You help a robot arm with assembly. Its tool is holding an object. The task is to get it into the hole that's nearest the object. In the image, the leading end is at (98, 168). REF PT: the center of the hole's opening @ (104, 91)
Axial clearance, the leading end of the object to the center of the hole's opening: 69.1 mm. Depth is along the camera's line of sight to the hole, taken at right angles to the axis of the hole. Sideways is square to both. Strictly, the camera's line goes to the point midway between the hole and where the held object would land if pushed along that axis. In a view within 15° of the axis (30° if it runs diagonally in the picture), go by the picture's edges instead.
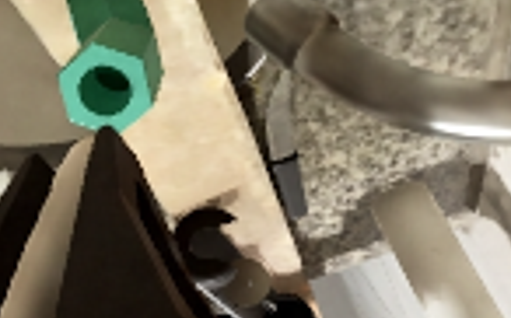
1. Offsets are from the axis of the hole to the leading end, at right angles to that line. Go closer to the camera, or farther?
Farther.
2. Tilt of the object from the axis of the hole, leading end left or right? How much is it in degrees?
Right, 1 deg
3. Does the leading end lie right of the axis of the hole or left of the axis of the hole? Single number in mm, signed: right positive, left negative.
8
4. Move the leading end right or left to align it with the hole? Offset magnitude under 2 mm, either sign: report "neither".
Left
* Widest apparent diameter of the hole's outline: 54 px
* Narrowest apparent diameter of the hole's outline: 51 px
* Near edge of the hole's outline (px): (116, 67)
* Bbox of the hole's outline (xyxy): [78, 65, 131, 116]
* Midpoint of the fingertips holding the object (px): (81, 155)
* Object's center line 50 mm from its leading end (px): (47, 272)
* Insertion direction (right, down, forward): [0.22, -0.36, 0.91]
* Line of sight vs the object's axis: 26 deg
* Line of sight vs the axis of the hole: 21 deg
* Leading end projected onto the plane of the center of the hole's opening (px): (134, 85)
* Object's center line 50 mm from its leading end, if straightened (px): (52, 275)
